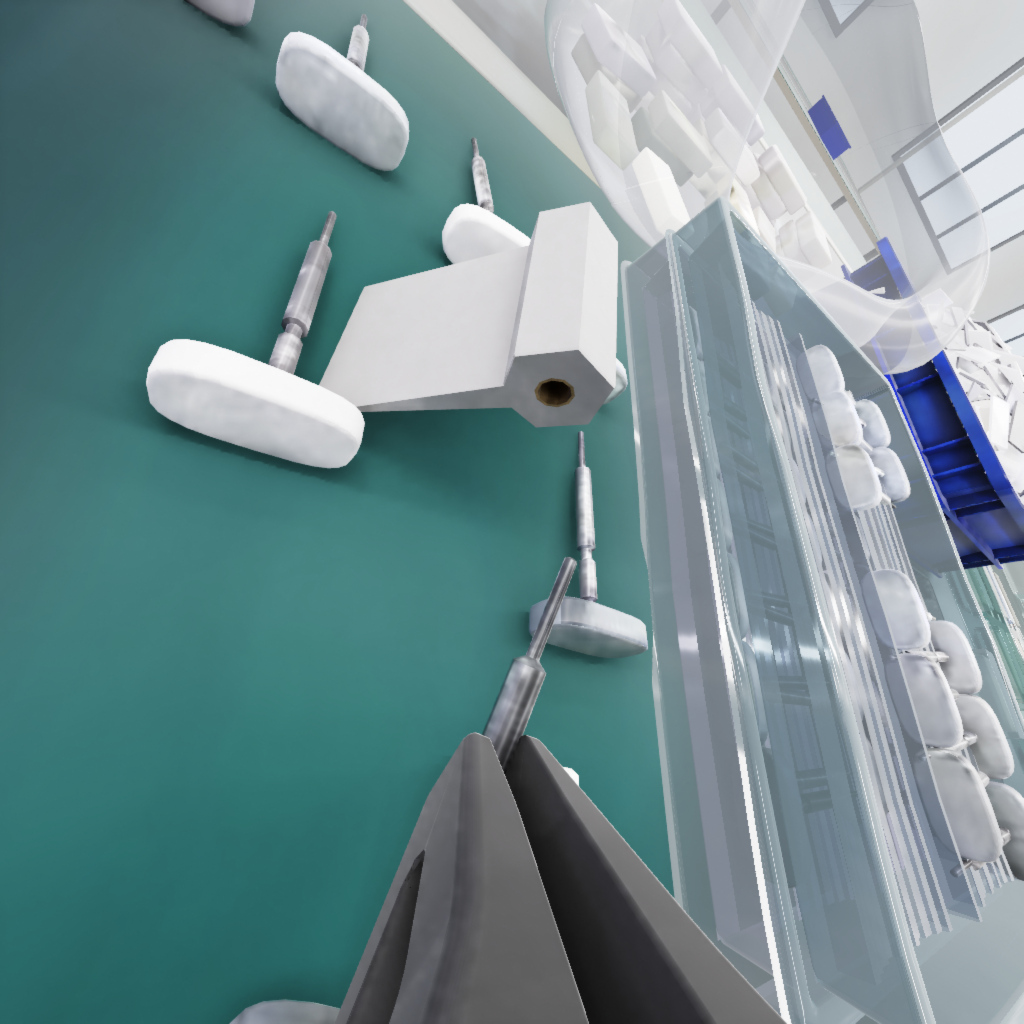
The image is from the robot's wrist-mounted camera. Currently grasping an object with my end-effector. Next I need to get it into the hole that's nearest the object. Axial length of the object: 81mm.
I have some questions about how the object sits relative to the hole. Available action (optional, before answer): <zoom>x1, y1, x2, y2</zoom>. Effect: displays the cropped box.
<zoom>300, 320, 790, 810</zoom>
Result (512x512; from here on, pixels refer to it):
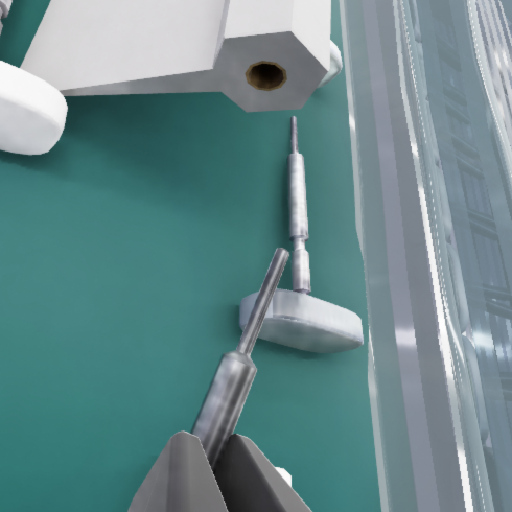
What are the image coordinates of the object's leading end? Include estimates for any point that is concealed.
(283,249)
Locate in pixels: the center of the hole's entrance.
(266,76)
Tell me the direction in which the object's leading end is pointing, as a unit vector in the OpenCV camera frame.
[0.40, -0.87, 0.28]
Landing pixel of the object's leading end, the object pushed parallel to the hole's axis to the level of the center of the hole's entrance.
(294,96)
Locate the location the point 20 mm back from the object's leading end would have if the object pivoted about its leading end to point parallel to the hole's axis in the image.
(275,377)
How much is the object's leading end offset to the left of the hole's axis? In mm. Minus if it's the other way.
-5.8
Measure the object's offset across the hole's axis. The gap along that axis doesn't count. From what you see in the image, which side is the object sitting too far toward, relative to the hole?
The right
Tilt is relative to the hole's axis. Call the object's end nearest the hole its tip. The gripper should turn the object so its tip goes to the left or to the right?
So the tip goes to the left.
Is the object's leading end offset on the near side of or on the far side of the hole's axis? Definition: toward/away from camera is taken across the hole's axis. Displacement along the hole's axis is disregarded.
far side
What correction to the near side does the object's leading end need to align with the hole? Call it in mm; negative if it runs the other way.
5.0
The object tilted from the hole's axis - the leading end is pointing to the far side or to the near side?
near side
